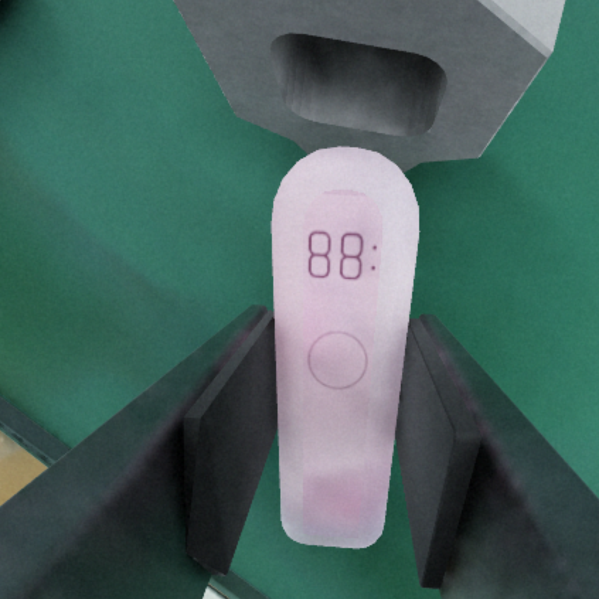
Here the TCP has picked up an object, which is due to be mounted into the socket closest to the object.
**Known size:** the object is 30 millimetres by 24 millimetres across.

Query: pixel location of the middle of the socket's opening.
(358, 93)
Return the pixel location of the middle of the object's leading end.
(350, 152)
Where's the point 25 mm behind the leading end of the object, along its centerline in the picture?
(344, 284)
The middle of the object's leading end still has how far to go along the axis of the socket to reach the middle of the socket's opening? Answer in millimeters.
10 mm
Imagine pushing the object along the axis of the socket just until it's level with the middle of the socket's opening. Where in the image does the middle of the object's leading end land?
(358, 94)
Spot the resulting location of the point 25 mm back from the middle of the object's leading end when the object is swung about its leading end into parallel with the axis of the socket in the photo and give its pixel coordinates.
(331, 283)
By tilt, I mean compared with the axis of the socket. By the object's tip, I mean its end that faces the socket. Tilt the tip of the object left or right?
Right
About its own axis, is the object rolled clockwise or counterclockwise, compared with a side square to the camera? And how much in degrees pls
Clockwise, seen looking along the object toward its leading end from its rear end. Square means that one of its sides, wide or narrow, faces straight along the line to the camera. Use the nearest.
3.3° counterclockwise
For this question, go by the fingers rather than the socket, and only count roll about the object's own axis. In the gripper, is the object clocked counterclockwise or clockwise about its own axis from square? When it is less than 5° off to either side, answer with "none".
none
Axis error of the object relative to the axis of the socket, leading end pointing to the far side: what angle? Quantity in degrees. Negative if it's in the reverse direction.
-12.8
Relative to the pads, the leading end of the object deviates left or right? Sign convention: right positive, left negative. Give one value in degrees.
-0.1
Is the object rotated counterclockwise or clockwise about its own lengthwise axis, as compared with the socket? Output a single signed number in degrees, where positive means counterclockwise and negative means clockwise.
0.6
